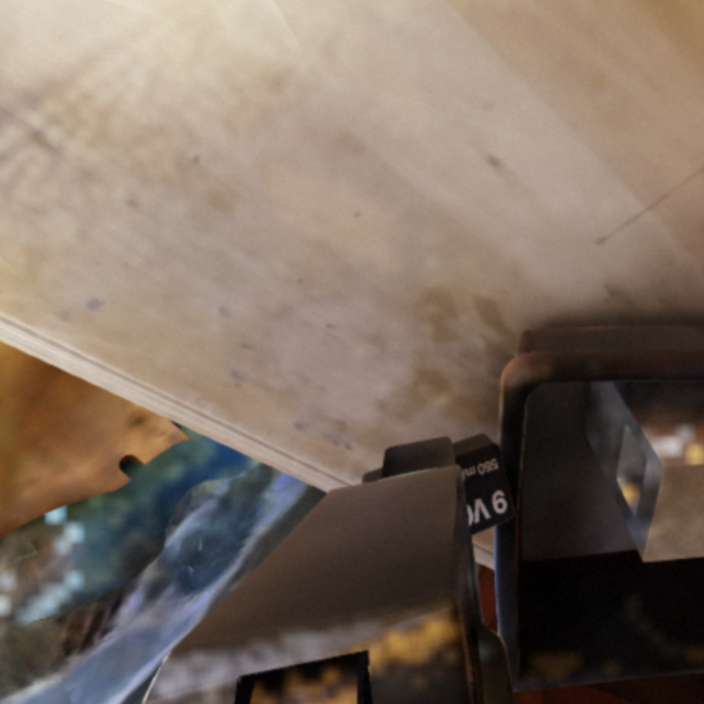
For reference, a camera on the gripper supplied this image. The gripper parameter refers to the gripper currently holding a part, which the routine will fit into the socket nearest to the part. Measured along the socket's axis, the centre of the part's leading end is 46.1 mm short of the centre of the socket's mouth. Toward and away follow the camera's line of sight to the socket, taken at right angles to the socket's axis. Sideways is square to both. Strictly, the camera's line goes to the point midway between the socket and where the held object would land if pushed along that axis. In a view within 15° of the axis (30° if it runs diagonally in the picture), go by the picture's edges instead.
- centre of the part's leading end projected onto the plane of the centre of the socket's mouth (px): (627, 463)
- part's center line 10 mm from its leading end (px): (473, 482)

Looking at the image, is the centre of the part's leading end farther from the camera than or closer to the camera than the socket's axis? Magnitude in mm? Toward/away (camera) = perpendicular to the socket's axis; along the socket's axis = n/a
farther, 1.8 mm
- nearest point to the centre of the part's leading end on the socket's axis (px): (501, 479)

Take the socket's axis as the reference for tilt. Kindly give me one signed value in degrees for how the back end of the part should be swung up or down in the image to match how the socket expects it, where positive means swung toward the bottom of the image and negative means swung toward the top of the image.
-15°

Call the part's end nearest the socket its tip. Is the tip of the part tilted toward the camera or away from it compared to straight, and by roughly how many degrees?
Away from the camera, 7°

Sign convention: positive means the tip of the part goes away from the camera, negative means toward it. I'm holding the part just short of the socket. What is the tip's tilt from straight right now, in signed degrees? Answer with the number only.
7

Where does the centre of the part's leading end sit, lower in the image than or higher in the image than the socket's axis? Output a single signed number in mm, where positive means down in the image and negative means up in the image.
-2.1

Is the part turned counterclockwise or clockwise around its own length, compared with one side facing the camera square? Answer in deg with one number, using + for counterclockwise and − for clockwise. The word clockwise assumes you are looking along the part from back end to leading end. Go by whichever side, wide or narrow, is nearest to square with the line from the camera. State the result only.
-24

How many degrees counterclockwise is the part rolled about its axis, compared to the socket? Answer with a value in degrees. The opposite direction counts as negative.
24
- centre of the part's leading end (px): (500, 472)
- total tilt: 16°
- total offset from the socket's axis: 2.7 mm
